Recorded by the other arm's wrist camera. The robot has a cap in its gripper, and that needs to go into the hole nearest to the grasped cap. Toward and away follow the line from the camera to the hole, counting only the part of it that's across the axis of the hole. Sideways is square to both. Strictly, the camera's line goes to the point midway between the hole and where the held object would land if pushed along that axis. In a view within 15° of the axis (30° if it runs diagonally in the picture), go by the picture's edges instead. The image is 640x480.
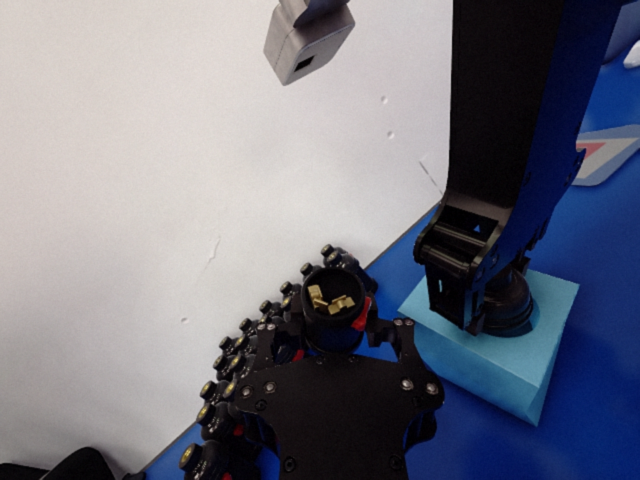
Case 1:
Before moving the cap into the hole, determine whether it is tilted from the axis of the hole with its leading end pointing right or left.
right

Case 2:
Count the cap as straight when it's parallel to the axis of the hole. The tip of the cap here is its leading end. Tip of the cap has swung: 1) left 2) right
2
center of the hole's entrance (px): [494, 304]
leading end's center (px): [488, 301]
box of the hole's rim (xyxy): [454, 277, 540, 337]
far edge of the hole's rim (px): [498, 278]
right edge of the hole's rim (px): [540, 316]
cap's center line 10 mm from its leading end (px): [489, 291]
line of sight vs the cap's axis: 37.9°
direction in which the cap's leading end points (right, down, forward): [0.34, 0.76, 0.56]
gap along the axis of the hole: 2 mm
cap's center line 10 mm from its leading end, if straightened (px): [490, 291]
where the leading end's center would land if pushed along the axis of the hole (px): [488, 303]
